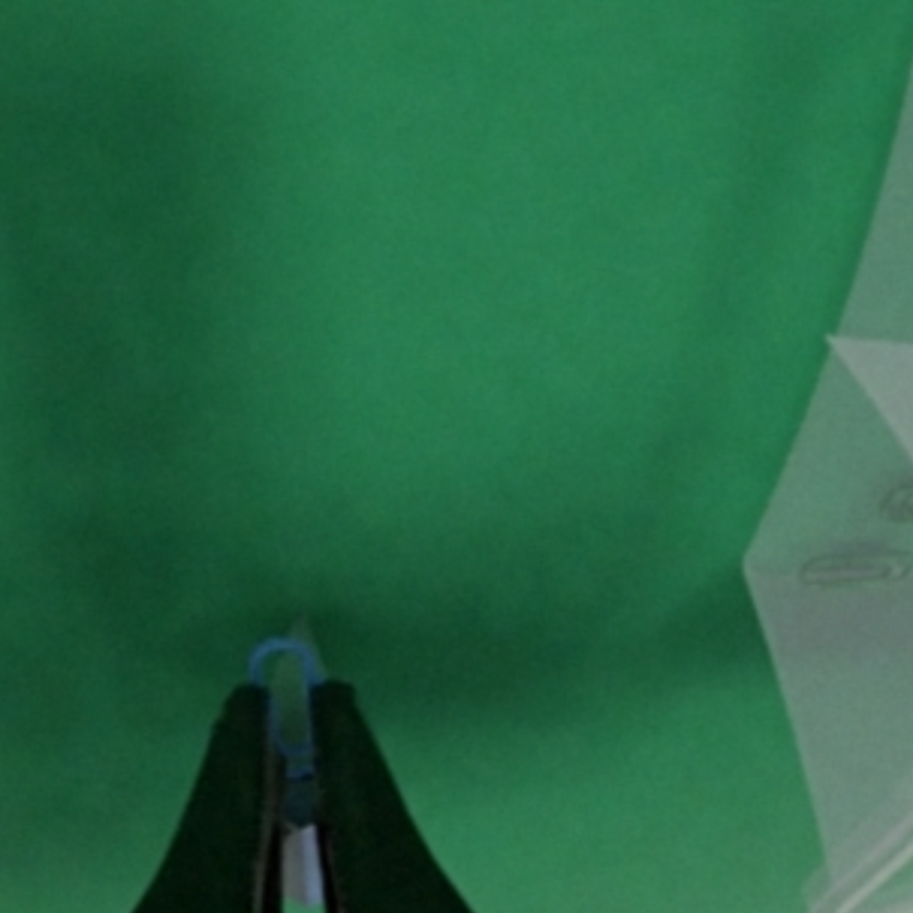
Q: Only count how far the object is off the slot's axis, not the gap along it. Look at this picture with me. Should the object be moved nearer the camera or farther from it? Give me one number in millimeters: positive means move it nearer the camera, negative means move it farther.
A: -1.8 mm
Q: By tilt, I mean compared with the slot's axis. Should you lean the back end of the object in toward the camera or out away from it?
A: toward
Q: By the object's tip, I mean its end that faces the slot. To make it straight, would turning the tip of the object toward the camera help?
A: No
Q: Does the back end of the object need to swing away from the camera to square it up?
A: No
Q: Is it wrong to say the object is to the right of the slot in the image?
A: Yes
